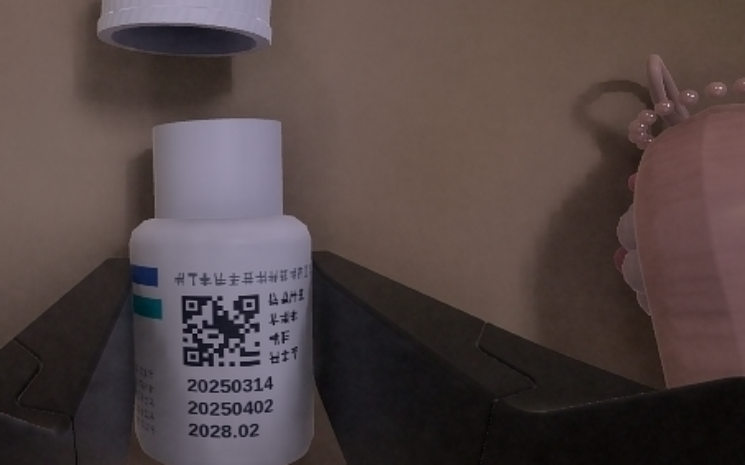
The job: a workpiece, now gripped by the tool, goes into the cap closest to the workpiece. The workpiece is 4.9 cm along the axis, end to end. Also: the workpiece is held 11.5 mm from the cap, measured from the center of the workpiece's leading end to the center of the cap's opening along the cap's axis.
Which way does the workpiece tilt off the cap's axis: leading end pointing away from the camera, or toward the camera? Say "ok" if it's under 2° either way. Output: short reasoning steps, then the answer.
If it were straight, the workpiece would be seen about 86° from end-on
It's seen about 85° from end-on
Its tail end leans 86 - 85 = 1° toward the camera, so its leading end points away from the camera
Answer: ok
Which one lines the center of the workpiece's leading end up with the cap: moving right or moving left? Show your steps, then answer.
Leading end at (216, 126), cap at (183, 41)
Gap along the axis ≈ 11.5 mm
Pushed straight in, it lands at (221, 46)
Its miss has a component of 38.3 px right
Scale that way ≈ 6.9 px/mm
Offset = 38.3 / 6.9 = 5.6 mm
Answer: Left
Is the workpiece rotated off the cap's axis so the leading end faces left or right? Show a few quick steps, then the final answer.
Leading end at (216, 126)
30 mm back along its center line: (221, 325)
If it were straight, that would be at (202, 323)
The difference has a component of 18.0 px right
At about 6.6 px/mm, that's 18.0 / 6.6 = 2.7 mm
Its tail end leans asin(2.7 / 30) = 5° that way, so its leading end points left
Answer: Left
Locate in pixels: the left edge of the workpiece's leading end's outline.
(152, 128)
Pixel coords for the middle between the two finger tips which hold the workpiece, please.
(203, 287)
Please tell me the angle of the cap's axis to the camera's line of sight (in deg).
79°
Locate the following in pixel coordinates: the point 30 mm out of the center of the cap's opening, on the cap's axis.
(170, 248)
